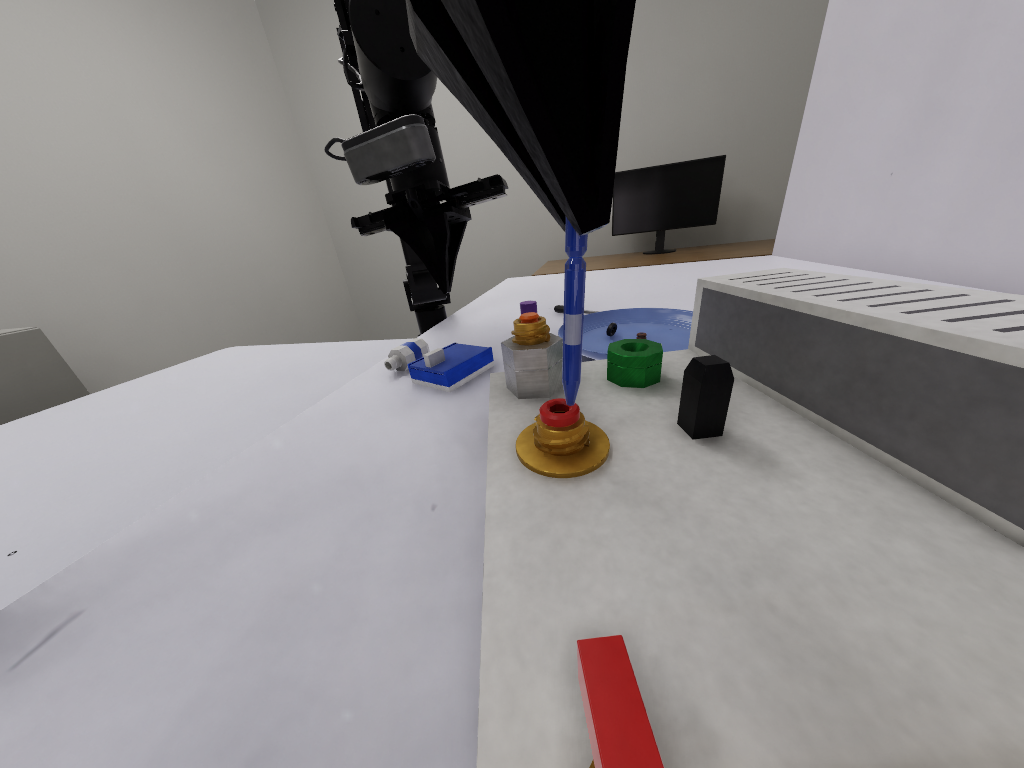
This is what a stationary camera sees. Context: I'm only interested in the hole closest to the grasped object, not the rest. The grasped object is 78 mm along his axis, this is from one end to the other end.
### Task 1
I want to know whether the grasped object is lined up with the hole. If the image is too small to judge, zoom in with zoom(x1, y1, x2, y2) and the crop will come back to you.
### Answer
zoom(510, 330, 610, 430)
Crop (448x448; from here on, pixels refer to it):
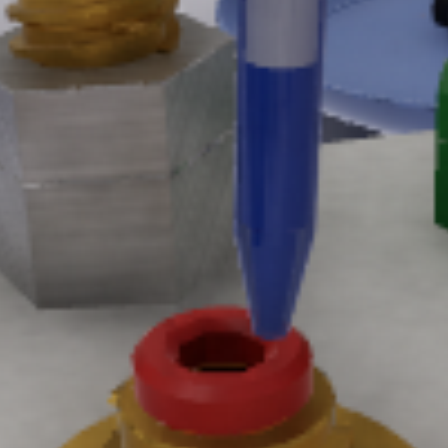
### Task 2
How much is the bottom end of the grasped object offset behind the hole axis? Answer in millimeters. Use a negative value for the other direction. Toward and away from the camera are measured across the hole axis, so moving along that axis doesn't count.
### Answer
-2
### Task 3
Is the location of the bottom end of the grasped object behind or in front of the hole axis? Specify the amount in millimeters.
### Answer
2 mm in front
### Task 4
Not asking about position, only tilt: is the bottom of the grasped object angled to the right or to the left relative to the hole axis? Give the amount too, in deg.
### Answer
4 degrees left
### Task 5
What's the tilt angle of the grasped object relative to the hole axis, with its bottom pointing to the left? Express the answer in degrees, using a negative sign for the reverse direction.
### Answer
4
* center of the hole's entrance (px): [220, 343]
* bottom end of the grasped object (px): [270, 332]
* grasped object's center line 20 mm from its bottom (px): [277, 140]
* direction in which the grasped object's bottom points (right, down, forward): [0.04, 0.91, 0.41]
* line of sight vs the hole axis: 60 degrees
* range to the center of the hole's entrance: 14.4 cm
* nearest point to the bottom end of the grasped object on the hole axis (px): [219, 324]
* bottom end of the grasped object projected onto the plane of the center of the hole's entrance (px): [271, 352]
